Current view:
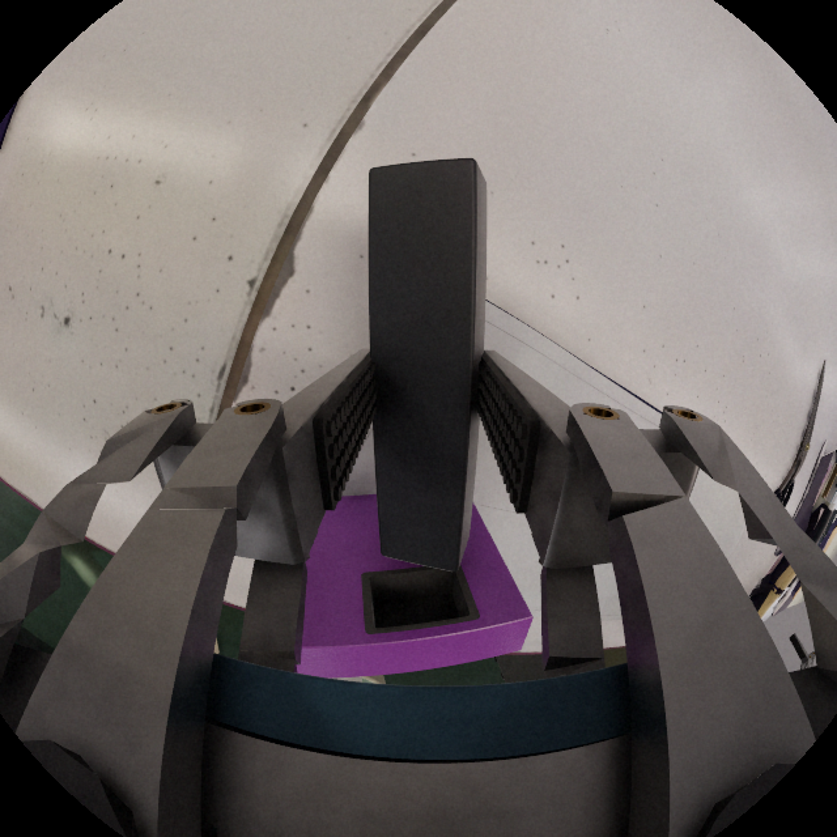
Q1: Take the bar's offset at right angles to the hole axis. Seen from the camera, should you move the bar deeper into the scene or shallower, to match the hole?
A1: Shallower
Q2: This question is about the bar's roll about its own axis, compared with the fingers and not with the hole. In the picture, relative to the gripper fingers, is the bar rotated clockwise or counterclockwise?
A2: It's rotated clockwise.
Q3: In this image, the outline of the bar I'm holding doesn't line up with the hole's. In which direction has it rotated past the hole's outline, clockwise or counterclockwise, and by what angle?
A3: Clockwise, 28°.
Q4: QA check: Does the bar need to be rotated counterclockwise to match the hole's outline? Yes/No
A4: Yes
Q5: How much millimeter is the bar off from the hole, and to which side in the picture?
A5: 4.0 mm to the right
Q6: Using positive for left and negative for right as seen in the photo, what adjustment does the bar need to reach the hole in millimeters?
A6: +4.0 mm
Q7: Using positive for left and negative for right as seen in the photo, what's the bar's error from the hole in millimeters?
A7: -4.0 mm
